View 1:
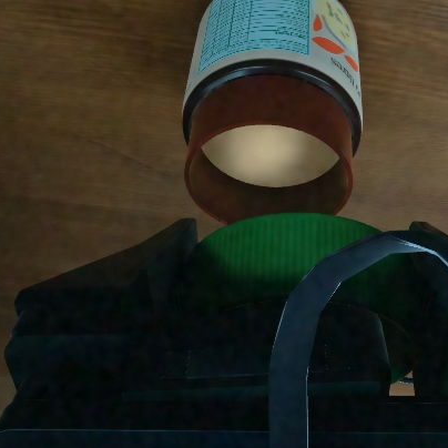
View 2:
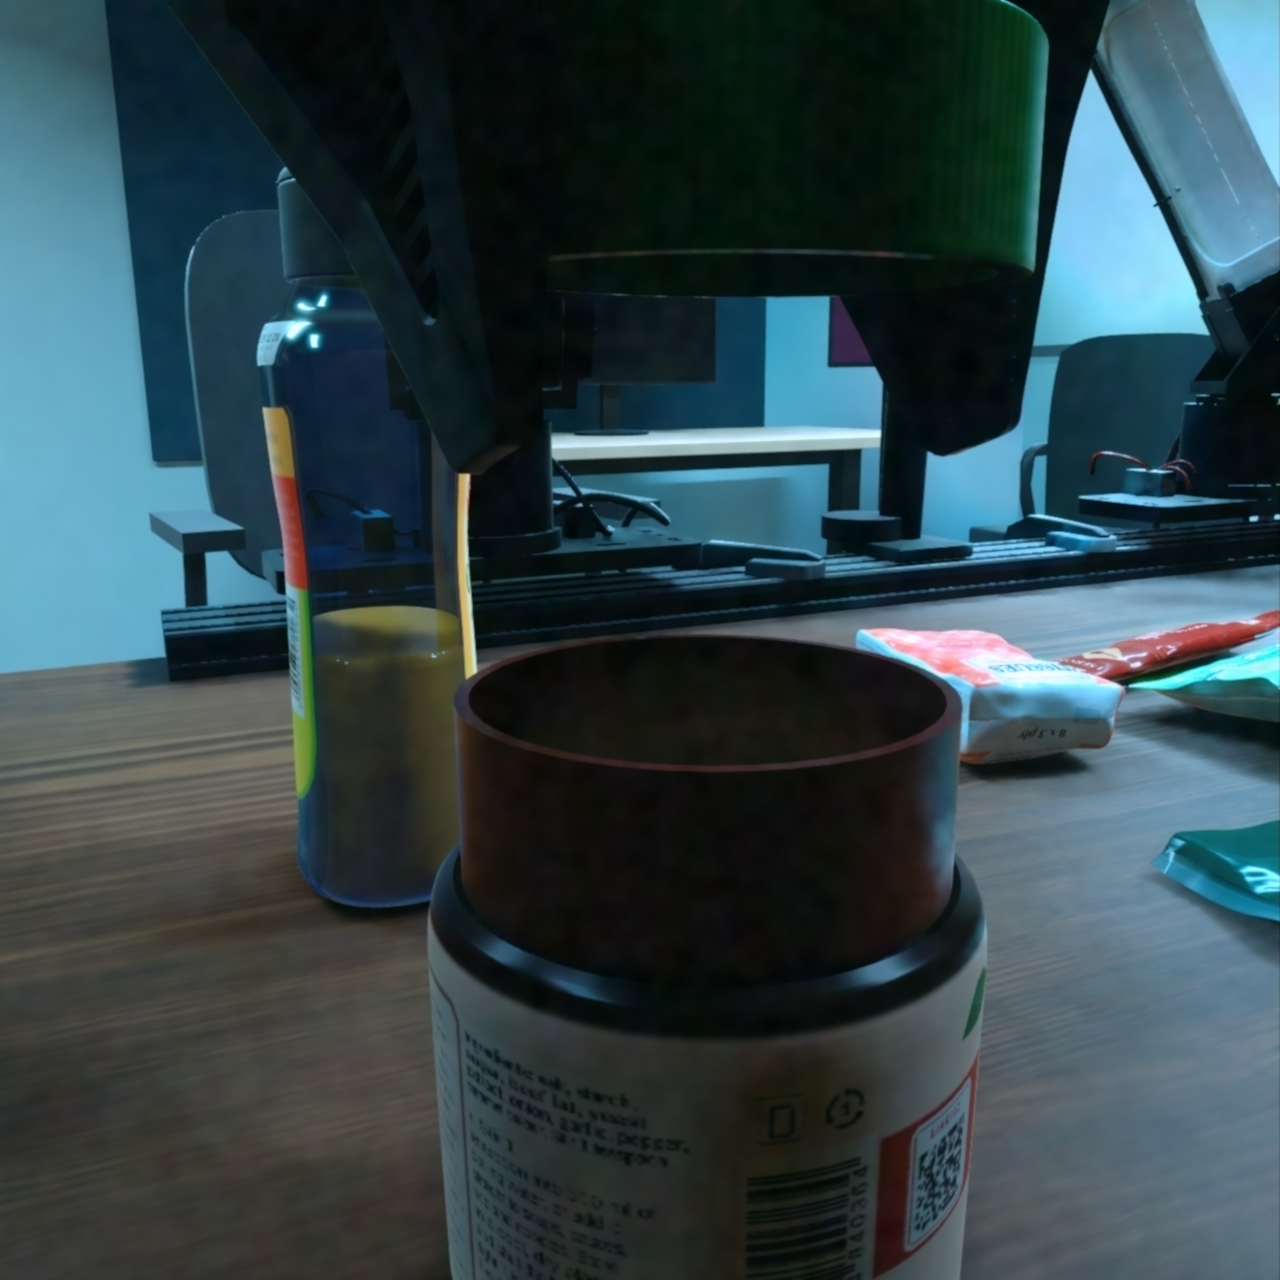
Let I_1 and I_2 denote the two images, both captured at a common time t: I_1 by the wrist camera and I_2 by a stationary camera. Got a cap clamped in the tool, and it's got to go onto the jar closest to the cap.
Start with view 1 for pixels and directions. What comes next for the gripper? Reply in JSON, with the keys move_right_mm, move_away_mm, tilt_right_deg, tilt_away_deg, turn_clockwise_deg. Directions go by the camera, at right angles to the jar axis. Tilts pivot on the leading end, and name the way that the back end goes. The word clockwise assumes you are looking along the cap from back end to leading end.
{"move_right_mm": -11.6, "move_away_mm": 10.8, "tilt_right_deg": -1, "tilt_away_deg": -1, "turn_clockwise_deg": 0}
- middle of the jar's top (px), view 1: [268, 183]
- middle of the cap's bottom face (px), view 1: [300, 282]
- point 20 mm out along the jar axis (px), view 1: [265, 229]
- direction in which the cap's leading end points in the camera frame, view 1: [0.02, -0.84, 0.55]
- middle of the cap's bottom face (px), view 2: [741, 279]
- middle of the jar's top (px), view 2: [704, 687]
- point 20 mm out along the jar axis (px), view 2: [704, 519]
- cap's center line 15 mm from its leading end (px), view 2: [744, 148]
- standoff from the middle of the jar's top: 48 mm
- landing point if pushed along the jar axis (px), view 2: [737, 657]
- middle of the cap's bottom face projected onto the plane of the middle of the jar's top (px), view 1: [303, 164]
